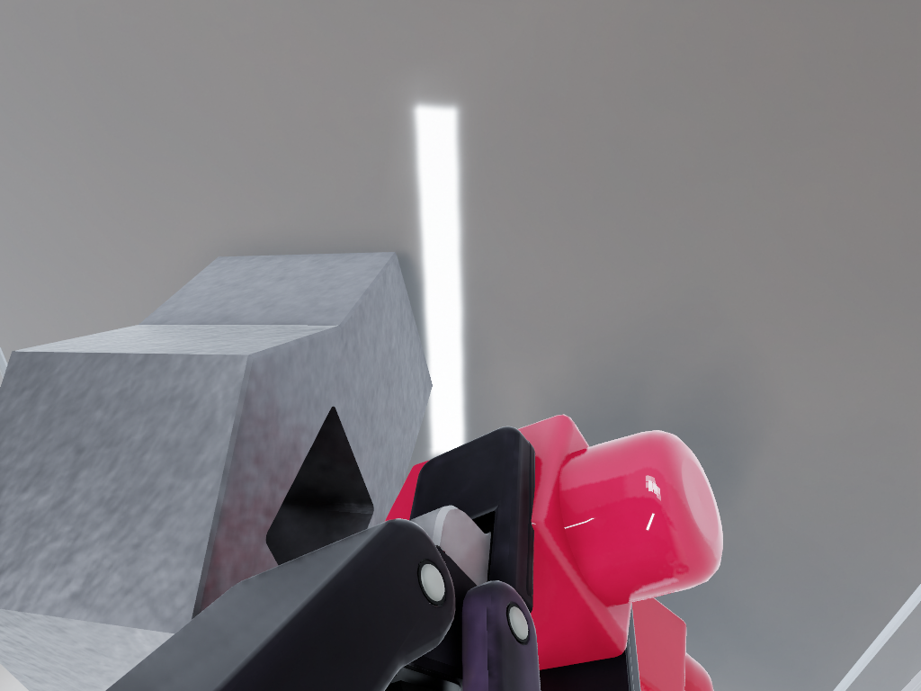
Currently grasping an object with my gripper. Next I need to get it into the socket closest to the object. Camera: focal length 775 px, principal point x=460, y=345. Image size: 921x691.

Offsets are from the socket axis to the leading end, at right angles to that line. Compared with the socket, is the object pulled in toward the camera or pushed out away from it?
Pushed out
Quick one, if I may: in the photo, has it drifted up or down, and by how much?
Down, 8 mm
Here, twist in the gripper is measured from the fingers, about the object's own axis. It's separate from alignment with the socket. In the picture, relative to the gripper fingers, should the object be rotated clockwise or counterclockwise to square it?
It should be rotated counterclockwise.
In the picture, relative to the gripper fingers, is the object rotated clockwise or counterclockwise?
It's rotated clockwise.
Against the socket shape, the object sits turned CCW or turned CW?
CW
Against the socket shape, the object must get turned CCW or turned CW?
CCW
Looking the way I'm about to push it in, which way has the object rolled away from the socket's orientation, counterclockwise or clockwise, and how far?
Clockwise, 10°.
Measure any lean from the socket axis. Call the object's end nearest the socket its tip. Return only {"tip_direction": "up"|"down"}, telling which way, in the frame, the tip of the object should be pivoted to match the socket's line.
{"tip_direction": "up"}
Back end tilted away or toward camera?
toward
